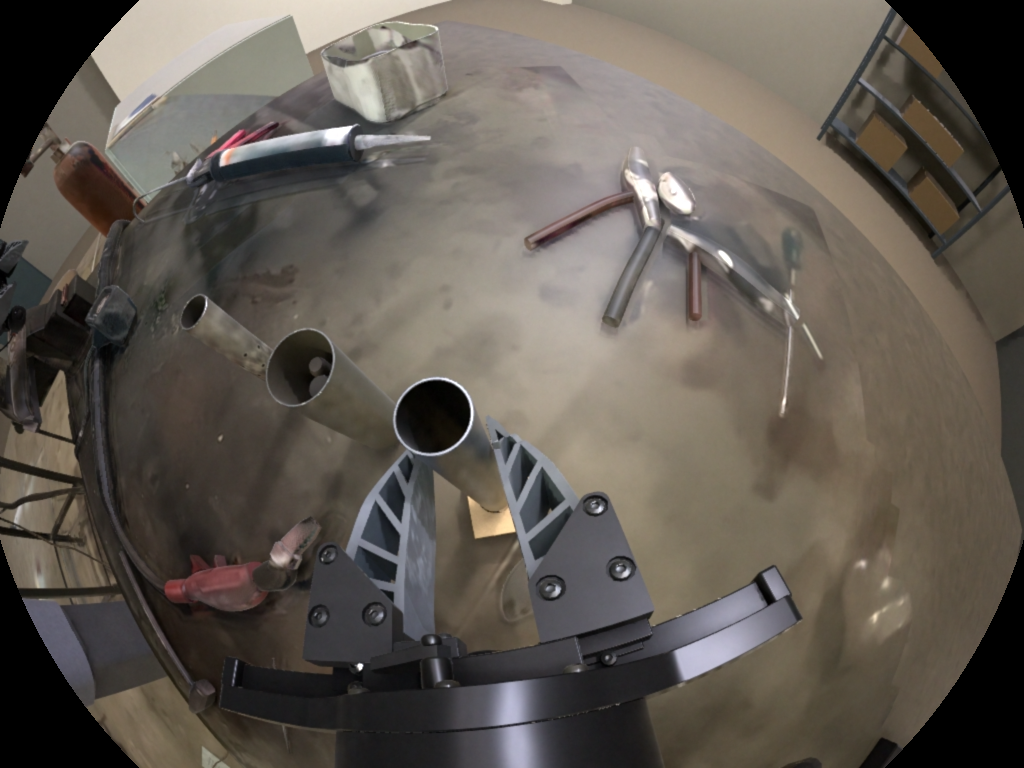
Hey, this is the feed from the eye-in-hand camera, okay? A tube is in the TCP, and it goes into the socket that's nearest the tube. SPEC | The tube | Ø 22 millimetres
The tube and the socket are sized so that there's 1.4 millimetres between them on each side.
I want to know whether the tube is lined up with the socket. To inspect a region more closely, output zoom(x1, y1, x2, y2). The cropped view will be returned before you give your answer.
zoom(430, 440, 530, 540)
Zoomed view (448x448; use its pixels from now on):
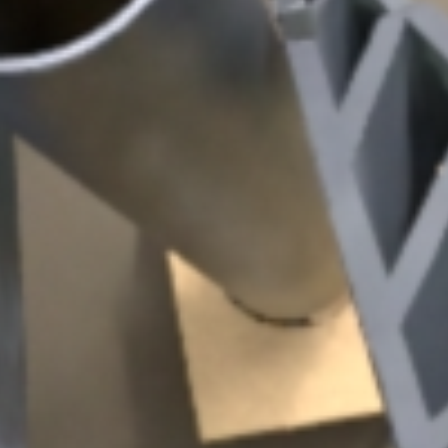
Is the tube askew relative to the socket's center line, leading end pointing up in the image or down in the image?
down
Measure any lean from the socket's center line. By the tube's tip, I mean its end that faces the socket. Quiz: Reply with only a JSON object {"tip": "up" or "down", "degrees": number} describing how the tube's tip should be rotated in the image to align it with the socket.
{"tip": "up", "degrees": 6.2}
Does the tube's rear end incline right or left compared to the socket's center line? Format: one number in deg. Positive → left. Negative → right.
3.8
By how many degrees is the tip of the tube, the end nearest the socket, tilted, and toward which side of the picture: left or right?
3.8° to the right
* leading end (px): (288, 246)
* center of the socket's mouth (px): (291, 247)
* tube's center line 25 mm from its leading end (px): (269, 222)
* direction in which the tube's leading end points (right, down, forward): [0.06, 0.42, 0.91]
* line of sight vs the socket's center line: 2.3°
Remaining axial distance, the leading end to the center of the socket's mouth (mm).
Can't tell exactly when looking along the axis: probably 0 to 18 mm. A side view would help.
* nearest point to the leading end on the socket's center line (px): (290, 247)
